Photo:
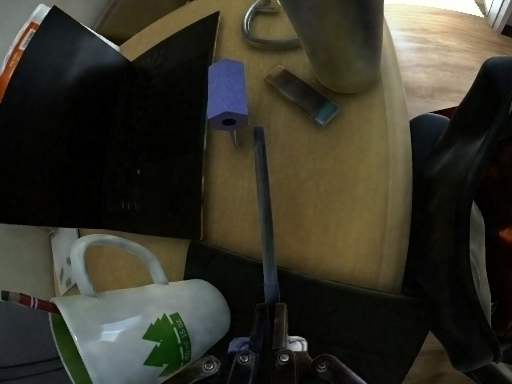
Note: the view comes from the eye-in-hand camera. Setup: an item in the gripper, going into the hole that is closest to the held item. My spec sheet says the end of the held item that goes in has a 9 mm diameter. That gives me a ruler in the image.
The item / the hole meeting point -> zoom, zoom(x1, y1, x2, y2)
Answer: zoom(210, 50, 330, 170)
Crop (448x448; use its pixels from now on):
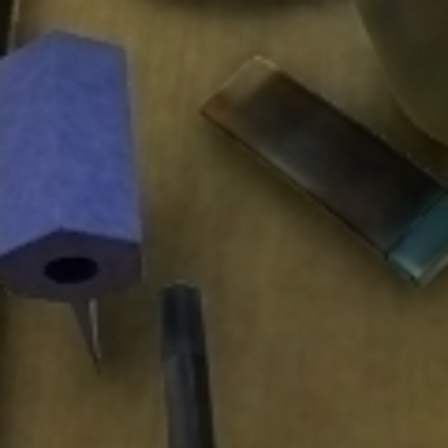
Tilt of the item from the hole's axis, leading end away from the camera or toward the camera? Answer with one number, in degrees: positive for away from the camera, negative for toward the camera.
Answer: 0
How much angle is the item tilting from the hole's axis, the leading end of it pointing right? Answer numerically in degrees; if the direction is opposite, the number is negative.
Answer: 0
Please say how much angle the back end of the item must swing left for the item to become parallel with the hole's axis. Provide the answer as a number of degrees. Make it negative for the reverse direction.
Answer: 0
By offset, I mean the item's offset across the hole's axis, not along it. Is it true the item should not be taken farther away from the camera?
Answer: No
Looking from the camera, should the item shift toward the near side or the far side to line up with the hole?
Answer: Far side
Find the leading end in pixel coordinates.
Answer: [178, 290]
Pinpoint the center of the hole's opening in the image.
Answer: [71, 270]
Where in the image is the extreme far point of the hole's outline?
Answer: [73, 282]
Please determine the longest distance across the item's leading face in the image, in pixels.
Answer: 46 px
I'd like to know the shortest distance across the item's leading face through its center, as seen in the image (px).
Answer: 20 px
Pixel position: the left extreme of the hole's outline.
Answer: [43, 272]
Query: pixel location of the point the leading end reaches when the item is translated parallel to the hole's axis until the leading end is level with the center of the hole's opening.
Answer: [173, 244]
